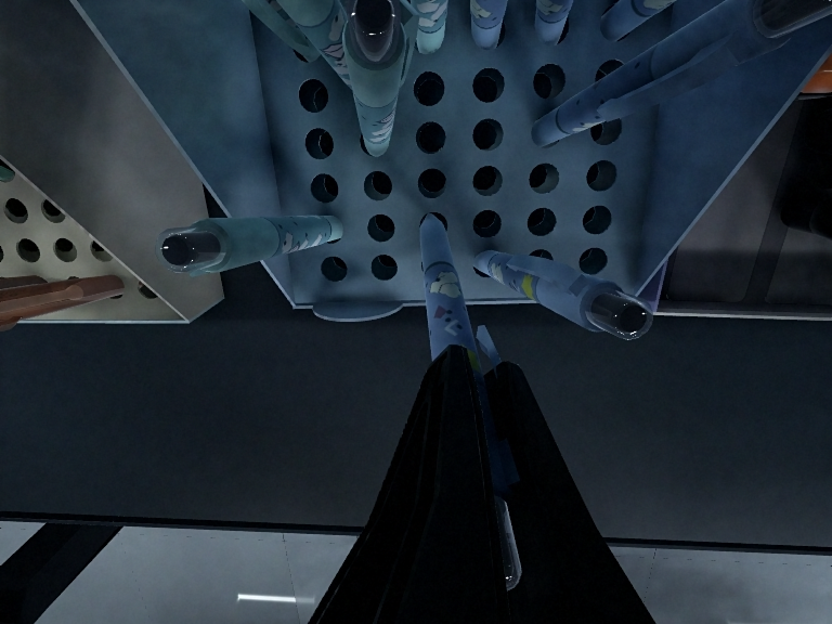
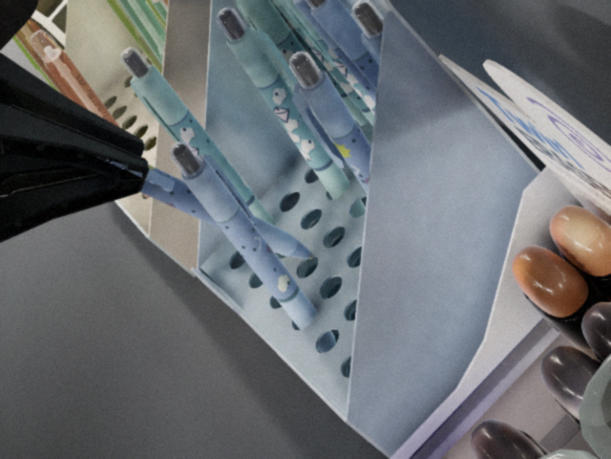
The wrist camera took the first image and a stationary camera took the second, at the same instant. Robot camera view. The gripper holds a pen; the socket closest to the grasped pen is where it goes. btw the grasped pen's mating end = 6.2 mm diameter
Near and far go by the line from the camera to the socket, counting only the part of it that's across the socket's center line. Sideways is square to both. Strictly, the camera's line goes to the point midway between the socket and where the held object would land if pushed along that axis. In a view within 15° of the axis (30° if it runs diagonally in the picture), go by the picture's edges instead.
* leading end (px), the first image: (429, 215)
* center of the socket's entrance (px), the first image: (433, 226)
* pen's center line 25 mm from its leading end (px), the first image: (434, 241)
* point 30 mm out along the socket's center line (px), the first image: (429, 241)
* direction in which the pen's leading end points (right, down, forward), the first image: [-0.04, -0.56, 0.83]
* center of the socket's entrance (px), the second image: (307, 266)
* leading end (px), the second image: (311, 256)
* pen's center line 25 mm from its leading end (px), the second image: (269, 236)
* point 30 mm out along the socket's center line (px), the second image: (262, 226)
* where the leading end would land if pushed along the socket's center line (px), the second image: (313, 257)
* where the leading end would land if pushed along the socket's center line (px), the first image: (429, 215)

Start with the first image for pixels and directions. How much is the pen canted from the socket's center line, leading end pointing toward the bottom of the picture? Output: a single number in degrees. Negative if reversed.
-13.0

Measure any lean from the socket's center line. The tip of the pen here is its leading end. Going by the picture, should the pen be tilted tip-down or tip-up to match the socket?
tip-down

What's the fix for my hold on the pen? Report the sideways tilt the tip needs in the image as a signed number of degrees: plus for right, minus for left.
7.0°

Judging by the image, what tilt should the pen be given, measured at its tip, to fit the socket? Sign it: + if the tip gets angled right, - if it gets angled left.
7.0°

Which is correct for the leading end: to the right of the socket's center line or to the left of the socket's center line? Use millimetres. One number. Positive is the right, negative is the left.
-1.7

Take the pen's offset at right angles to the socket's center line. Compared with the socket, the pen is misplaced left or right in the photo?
Left

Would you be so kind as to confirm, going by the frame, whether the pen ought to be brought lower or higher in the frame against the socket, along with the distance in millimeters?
Lower, 4.5 mm
